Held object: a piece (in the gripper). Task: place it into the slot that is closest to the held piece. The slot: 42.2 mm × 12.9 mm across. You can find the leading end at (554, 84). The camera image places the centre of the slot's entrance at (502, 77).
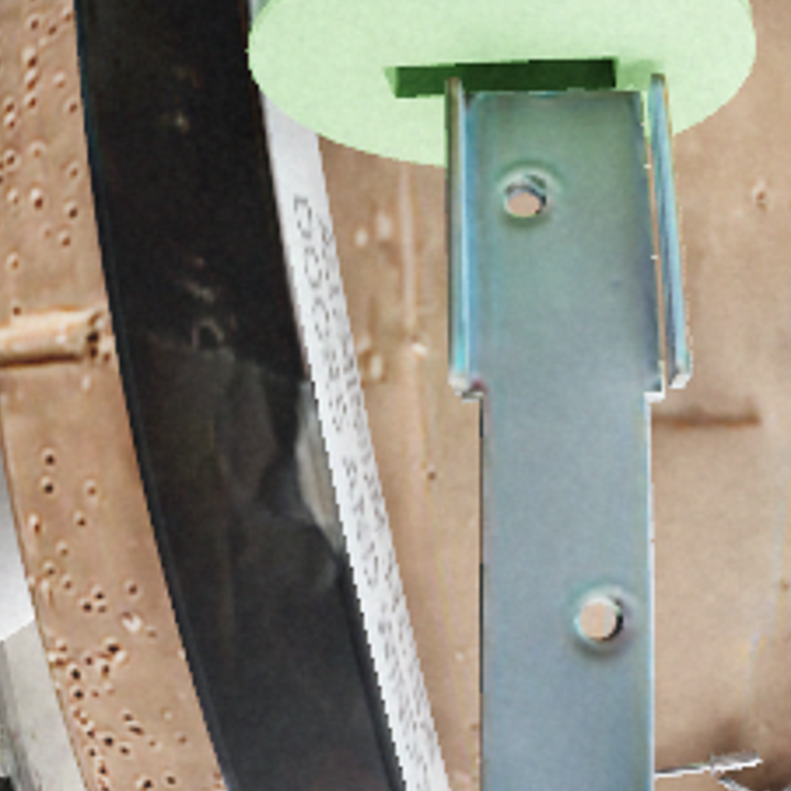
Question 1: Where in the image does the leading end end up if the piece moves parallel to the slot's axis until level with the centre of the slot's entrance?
(554, 74)
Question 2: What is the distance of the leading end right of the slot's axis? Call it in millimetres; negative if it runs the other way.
+9.5
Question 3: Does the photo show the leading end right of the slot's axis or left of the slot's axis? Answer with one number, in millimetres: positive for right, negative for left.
+9.5
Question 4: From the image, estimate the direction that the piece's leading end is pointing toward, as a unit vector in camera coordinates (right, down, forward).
[-0.01, -0.91, 0.40]
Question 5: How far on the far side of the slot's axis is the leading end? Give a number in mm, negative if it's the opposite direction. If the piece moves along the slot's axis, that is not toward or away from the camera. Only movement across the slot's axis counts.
-1.0
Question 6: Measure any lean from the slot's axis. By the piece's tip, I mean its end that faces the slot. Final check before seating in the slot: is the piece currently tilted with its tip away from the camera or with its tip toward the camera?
It is tilted with its tip 4.2° away from the camera.
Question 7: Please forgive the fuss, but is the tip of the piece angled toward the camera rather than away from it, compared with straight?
No
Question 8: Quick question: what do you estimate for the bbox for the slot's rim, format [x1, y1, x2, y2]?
[381, 56, 619, 98]
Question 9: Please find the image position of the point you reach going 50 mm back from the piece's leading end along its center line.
(565, 356)
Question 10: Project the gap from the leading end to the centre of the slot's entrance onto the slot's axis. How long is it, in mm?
2.2 mm
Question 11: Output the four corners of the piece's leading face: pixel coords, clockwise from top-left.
(444, 74), (663, 66), (658, 95), (450, 102)
